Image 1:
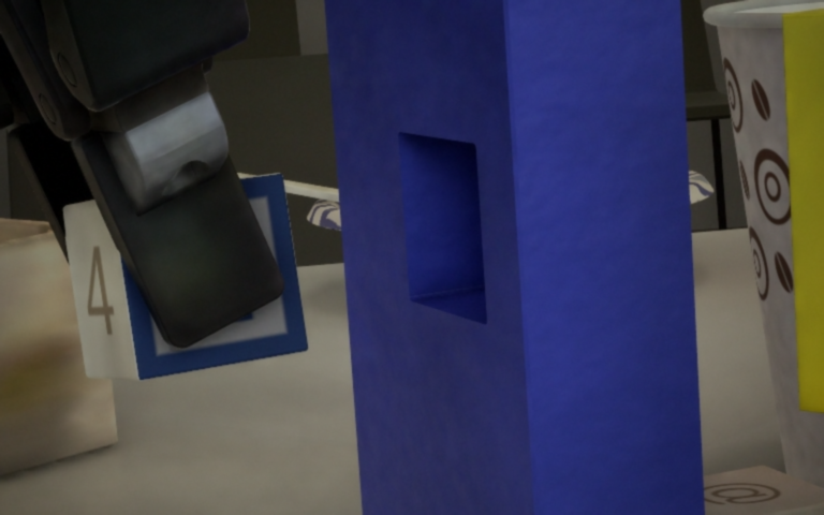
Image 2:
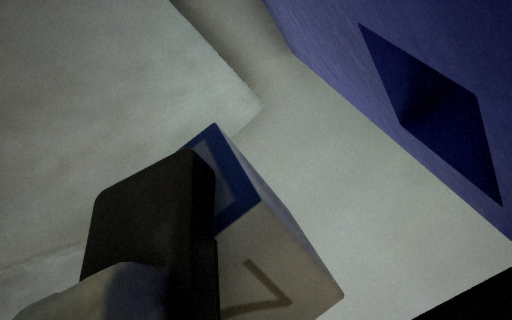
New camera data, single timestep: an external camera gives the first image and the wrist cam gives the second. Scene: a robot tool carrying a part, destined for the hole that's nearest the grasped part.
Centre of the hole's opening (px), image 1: [441, 225]
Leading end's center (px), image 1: [264, 264]
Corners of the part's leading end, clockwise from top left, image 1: [221, 183], [284, 171], [310, 351], [246, 350]
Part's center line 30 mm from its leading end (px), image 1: [98, 290]
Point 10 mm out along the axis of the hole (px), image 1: [390, 232]
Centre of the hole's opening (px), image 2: [429, 113]
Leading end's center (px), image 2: [277, 204]
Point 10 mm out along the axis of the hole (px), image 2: [386, 146]
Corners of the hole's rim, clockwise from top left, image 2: [356, 21], [476, 95], [503, 208], [400, 125]
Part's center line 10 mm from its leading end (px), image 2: [236, 236]
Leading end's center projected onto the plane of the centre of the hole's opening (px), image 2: [416, 99]
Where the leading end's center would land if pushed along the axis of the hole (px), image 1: [437, 240]
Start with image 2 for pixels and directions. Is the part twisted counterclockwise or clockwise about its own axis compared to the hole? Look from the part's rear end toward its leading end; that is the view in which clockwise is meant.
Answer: Counterclockwise
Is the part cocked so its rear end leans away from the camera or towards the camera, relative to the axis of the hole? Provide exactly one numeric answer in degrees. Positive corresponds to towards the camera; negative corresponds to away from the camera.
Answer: -1.2
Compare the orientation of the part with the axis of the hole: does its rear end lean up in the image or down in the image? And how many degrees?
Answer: 0.0 deg
